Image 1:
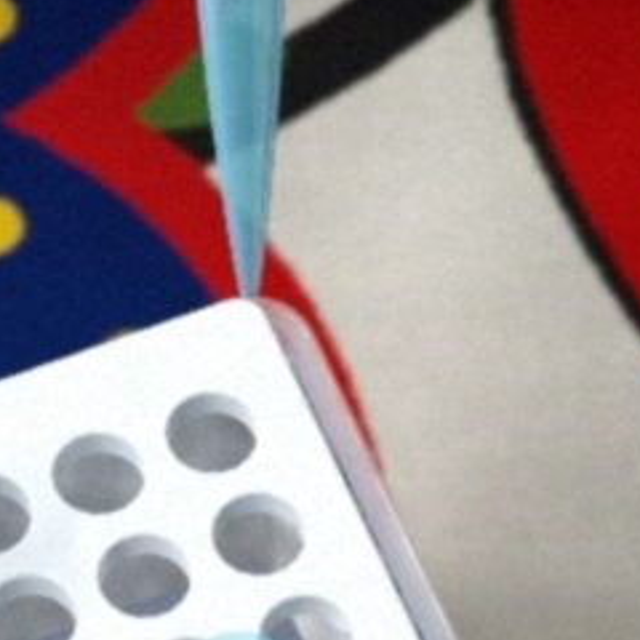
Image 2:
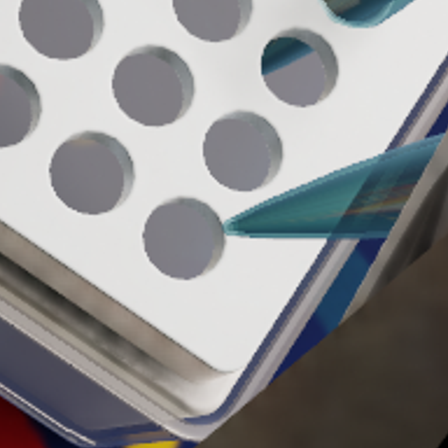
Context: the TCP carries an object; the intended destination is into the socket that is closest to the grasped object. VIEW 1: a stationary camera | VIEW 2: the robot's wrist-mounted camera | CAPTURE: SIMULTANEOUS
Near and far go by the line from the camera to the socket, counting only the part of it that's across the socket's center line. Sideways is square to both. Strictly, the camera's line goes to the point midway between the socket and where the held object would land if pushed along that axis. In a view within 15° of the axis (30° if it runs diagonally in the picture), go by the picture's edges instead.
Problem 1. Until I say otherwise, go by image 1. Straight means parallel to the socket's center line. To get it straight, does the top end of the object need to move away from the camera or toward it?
Toward

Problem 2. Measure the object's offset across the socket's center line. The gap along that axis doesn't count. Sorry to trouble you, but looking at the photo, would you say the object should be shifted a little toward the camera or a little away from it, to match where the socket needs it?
toward

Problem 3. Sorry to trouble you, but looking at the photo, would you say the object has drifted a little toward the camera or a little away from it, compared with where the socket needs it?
away

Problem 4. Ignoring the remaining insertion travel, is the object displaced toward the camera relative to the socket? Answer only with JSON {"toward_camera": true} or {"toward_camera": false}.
{"toward_camera": false}

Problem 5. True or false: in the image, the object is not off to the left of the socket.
True

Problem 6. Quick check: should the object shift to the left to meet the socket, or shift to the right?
It should shift to the left.

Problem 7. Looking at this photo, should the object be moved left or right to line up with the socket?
It should be moved left.
